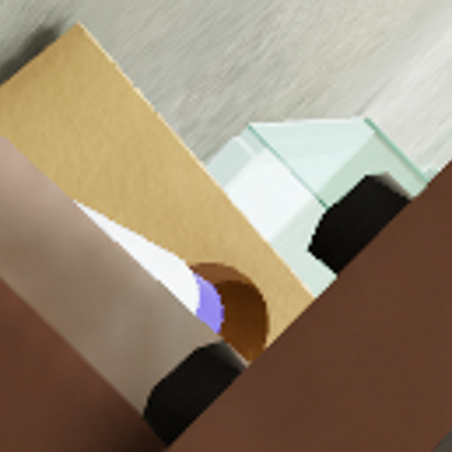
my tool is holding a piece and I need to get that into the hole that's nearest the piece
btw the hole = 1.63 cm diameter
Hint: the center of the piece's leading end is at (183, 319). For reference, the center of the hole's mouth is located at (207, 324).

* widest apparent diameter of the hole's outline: 125 px
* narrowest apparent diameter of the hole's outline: 122 px
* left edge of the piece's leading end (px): (144, 323)
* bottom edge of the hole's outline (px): (207, 387)
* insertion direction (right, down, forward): [-0.01, 0.11, 0.99]
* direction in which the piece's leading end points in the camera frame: [0.36, 0.29, 0.88]
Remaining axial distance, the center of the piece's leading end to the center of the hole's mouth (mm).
Can't tell exactly from nearly end-on: probably 2 to 20 mm. A look from the side would settle it.
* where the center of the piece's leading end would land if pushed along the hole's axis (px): (191, 321)
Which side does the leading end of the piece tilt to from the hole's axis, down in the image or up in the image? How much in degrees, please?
Unclear from this view: somewhere between 21 degrees up and 61 degrees down. A closer look or another angle would help.
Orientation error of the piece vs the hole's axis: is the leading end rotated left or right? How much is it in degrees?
Hard to tell from this view: probably between 12 degrees left and 69 degrees right. A closer look or another angle would help.
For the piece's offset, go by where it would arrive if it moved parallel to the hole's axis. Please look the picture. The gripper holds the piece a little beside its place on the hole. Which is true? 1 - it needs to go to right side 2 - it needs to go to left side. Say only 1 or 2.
1
